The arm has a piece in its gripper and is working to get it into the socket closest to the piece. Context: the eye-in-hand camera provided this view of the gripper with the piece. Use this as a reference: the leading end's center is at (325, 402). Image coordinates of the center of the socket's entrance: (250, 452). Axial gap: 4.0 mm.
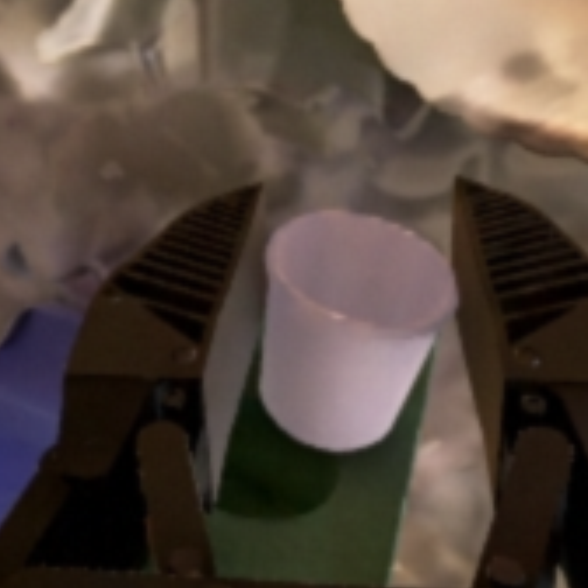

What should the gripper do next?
Swing the piece's rear end 8 degrees farther from the camera, pivoting on its leading end. Shift the piece 13 mm left and 19 mm closer to the camera. Then slide it straight in.

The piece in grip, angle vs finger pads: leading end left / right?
left
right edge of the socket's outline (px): (338, 478)
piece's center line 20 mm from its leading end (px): (345, 332)
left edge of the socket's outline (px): (163, 426)
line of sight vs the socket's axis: 53 degrees
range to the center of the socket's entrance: 21.1 cm
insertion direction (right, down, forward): [-0.21, 0.93, 0.31]
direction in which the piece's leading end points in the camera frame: [-0.18, 0.88, 0.44]
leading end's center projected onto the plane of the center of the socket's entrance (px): (321, 417)
